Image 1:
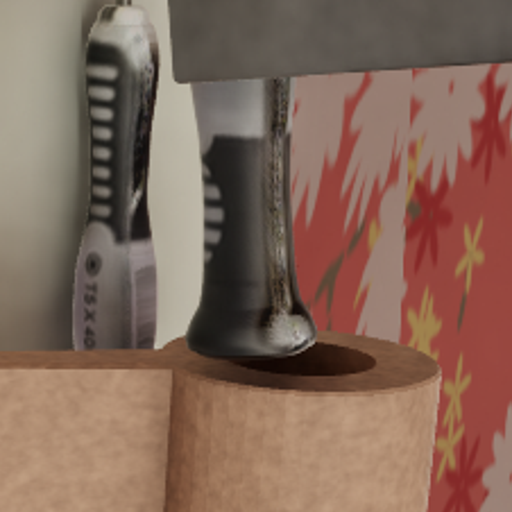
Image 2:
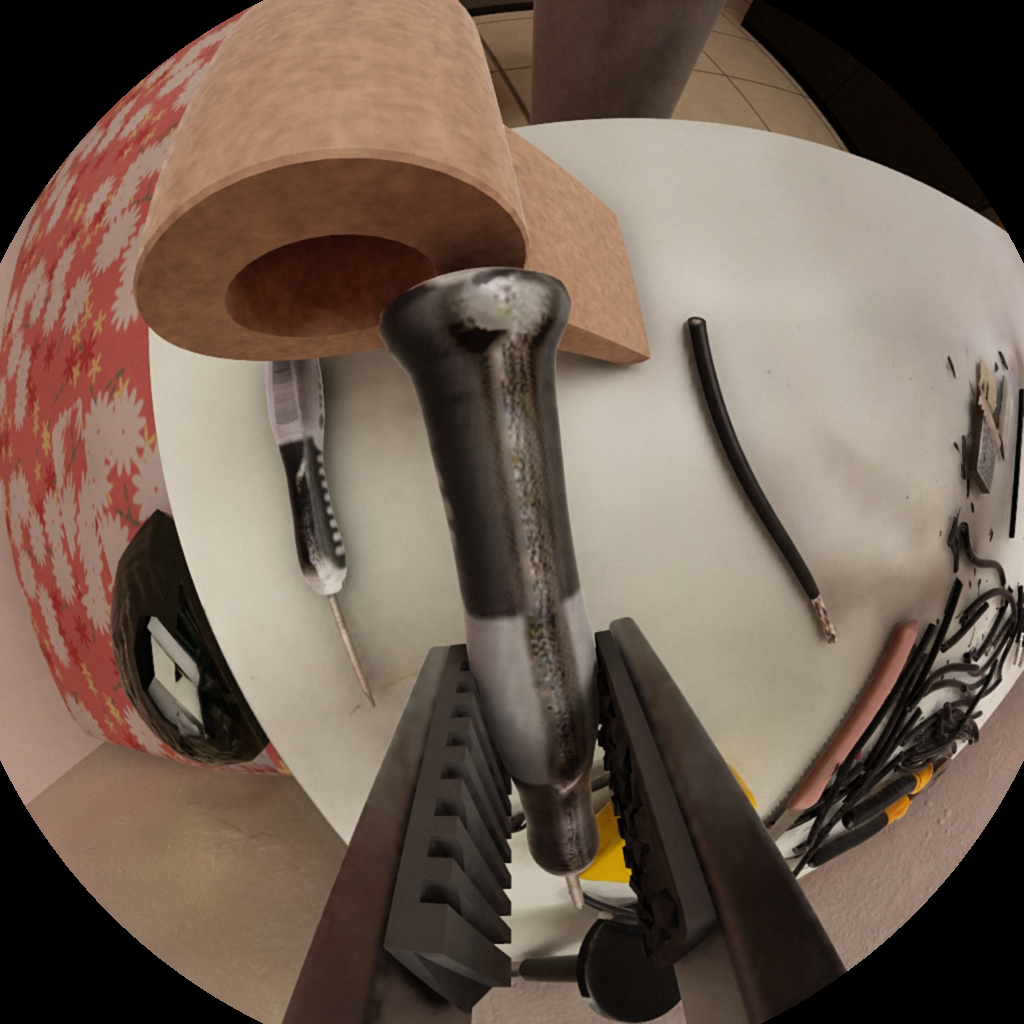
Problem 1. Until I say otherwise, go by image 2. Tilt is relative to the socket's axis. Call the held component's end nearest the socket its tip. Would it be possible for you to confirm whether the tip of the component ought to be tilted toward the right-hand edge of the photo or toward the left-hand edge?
It ought to be tilted toward the right-hand edge.
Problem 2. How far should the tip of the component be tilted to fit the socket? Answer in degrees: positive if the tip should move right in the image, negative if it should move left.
+3°
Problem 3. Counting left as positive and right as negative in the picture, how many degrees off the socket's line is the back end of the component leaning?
-3°
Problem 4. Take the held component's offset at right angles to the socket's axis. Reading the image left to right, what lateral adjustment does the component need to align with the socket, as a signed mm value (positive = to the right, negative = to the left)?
-14.9 mm
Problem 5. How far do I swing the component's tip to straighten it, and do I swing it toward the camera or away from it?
6°, away from the camera
